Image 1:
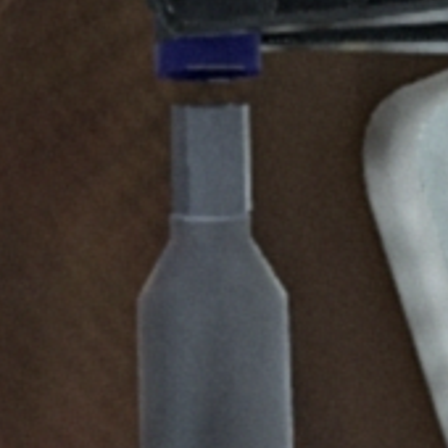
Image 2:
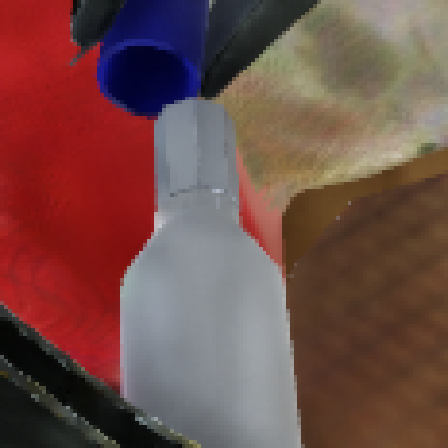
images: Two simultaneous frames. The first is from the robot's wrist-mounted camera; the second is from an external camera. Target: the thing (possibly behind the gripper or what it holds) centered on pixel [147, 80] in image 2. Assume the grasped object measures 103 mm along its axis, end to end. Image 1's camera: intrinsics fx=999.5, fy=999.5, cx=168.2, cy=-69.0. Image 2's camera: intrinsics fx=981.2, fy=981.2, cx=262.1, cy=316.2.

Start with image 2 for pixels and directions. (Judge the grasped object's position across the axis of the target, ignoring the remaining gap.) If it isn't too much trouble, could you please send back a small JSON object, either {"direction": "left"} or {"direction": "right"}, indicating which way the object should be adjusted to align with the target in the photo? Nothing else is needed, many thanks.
{"direction": "left"}
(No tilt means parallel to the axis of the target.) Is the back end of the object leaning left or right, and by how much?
Right, 8°
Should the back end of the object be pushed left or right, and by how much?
Left, 8°
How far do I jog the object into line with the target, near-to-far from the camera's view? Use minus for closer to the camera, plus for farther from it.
-4.5 mm
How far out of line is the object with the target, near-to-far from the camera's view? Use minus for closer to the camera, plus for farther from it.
+4.5 mm
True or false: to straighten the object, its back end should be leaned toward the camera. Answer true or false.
true
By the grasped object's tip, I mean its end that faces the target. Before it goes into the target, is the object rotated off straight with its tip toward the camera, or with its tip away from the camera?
It's rotated with its tip toward the camera.
